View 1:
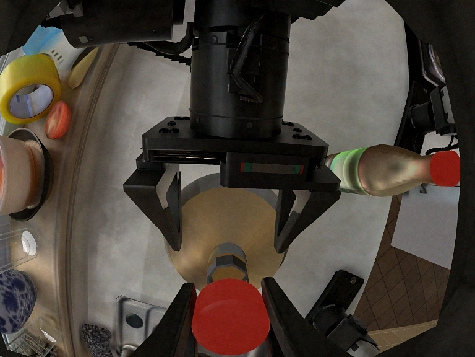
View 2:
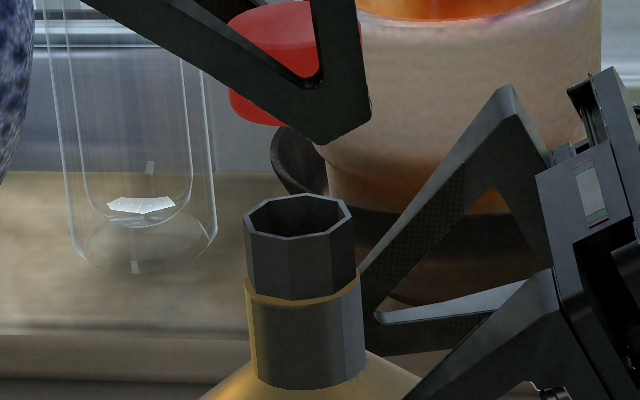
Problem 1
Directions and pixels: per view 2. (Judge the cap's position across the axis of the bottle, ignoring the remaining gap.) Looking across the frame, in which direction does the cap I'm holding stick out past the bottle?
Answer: To the right.
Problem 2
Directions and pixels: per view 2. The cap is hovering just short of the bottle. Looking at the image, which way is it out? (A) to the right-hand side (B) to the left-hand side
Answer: A
